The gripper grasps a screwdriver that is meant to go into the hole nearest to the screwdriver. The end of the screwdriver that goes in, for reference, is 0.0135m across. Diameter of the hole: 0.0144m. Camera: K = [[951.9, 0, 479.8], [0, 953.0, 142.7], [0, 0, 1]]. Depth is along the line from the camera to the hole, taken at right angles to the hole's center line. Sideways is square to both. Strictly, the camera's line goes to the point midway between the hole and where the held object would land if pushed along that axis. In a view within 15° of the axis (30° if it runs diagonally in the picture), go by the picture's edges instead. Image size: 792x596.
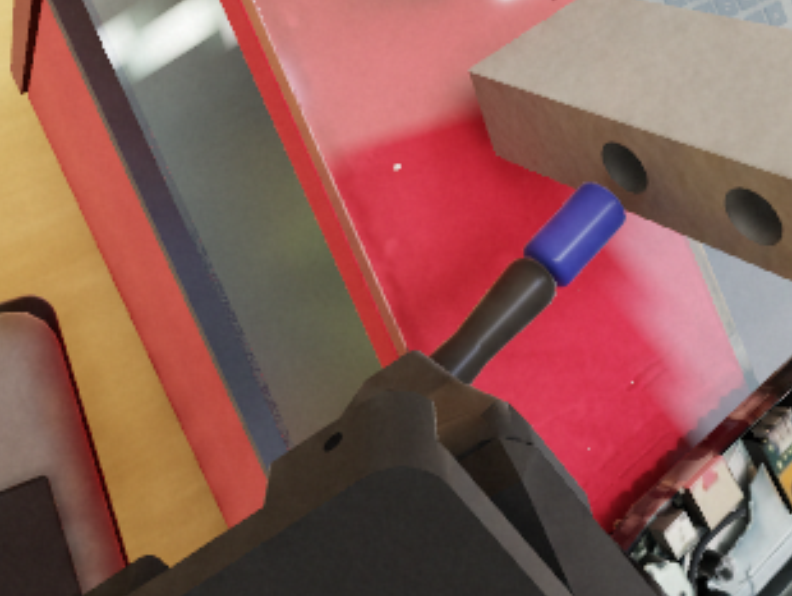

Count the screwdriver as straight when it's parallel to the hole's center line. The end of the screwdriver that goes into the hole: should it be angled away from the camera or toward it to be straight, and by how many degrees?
Away from the camera, 4.6°
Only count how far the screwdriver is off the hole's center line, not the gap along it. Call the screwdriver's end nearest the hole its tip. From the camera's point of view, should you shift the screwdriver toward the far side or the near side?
The near side
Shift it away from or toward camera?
Toward
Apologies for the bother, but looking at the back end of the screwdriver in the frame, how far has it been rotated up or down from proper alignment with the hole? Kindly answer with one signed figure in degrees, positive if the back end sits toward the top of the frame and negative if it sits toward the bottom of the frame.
-8.4°
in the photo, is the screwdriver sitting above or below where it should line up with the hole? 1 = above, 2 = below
2
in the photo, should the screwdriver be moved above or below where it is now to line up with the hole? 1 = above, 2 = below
1
